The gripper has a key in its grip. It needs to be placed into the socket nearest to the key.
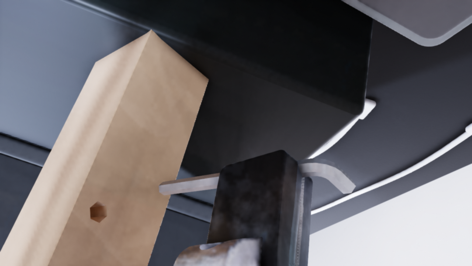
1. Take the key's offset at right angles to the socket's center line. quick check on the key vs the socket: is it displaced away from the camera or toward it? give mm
away from the camera, 5.7 mm

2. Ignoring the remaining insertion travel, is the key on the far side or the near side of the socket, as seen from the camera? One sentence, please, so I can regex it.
It is on the far side.

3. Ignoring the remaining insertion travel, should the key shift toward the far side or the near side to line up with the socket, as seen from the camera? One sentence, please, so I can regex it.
It should shift toward the near side.

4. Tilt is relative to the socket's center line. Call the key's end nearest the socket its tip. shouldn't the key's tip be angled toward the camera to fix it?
no

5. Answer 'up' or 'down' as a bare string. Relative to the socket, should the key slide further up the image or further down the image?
down

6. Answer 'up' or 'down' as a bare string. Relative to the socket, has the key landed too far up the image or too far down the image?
up

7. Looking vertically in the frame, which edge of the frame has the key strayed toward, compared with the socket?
The top edge
